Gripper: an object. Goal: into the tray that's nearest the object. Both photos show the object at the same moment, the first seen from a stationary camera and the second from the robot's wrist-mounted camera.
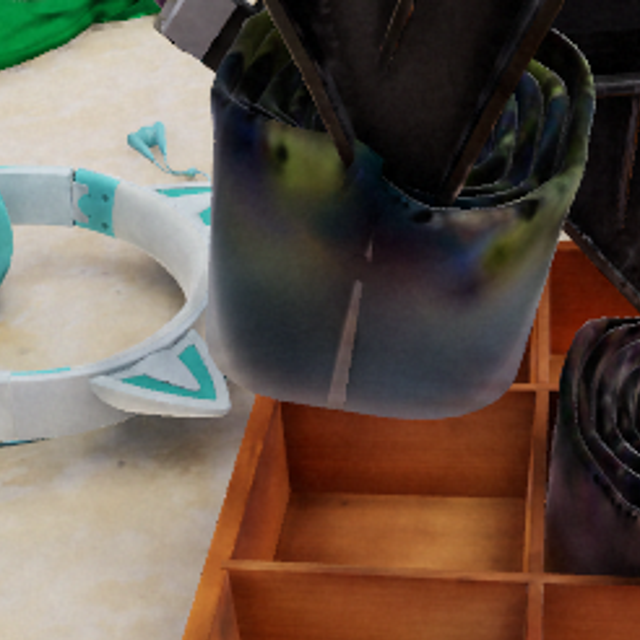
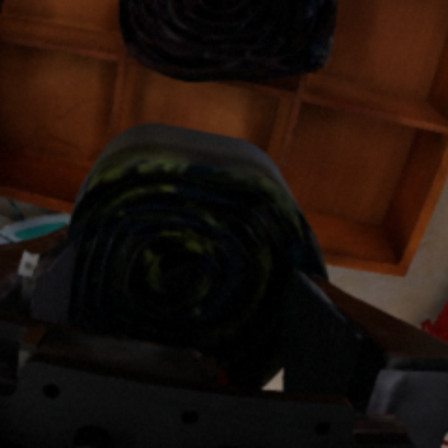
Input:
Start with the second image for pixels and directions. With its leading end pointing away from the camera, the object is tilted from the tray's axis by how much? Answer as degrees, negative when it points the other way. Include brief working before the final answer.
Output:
Leading end at [185, 224]
50 mm back along its center line: [183, 281]
If it were straight, that would be at [171, 303]
The difference has a component of 22.4 px towards the camera
At about 2.35 px/mm, that's 22.4 / 2.35 = 9.5 mm
Its back end leans asin(9.5 / 50) = 11° that way, so its leading end points away from the camera
=> 11

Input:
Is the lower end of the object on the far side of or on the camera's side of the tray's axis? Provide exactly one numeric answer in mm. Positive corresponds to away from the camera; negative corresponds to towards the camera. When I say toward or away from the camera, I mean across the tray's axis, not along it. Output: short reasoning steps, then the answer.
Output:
The second image: leading end at [185, 224], tray at [194, 159]
The first image: leading end at [366, 318], tray at [389, 472]
Let g be the gap along the axis, d the offset away from the second image's camera, and s the offset to the right in the second image
s ≈ 1.0 mm
In the second image it looks 26.9 mm out along the axis: 0.42 g + 0.91 d = 26.9
In the first image it looks 40.5 mm out along the axis: 0.77 g + 0.06 d - 0.64 s = 40.5
Solving: g = 53.0 mm, d = 5.1 mm
=> 5.1
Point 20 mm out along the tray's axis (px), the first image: [388, 417]
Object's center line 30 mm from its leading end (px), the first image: [384, 215]
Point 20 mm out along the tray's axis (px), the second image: [191, 177]
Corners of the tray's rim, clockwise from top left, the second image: [125, 63], [295, 98], [255, 242], [105, 212]
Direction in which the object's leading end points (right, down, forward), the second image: [-0.03, -0.20, 0.98]
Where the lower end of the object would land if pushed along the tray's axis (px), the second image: [194, 168]
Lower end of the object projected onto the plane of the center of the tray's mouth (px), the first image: [373, 474]
